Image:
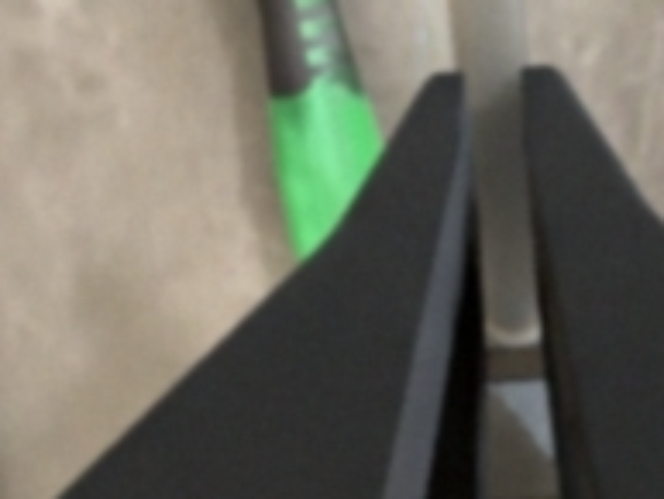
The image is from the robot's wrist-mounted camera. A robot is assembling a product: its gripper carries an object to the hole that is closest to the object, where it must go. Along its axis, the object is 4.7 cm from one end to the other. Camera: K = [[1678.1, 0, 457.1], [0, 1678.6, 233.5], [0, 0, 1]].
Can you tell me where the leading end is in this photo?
(518, 345)

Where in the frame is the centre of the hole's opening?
(522, 363)

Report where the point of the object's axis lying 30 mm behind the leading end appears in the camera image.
(492, 74)

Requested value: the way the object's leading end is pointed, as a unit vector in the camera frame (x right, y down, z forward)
[0.09, 0.81, 0.58]

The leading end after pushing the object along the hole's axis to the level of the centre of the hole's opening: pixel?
(522, 378)

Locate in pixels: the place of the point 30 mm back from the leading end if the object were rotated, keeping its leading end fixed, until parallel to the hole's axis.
(485, 72)

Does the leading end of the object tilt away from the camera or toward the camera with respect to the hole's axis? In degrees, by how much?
away, 1 deg

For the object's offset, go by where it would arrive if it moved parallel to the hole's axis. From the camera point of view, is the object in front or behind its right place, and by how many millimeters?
In front, 2.2 mm

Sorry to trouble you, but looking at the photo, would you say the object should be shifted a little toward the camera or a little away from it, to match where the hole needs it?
away
